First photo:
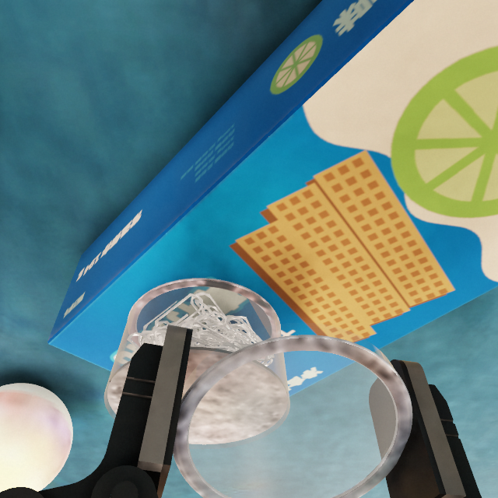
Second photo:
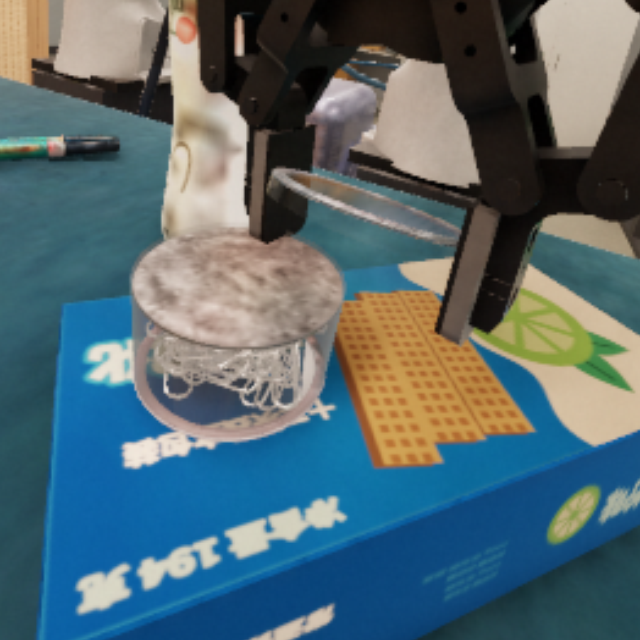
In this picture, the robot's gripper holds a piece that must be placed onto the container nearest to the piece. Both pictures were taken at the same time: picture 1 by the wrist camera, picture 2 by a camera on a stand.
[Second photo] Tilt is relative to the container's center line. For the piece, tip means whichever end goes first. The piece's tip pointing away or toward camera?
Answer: toward

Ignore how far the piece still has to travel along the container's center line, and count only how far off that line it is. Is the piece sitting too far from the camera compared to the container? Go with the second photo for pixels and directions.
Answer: Yes

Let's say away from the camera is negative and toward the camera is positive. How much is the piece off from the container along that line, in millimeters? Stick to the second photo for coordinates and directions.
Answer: -10.1 mm

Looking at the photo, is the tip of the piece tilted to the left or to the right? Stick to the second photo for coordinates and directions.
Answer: To the left.

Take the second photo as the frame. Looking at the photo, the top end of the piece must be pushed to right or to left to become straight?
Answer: left

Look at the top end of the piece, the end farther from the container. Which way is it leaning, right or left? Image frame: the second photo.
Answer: Right

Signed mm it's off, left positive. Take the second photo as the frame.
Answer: -32.4 mm
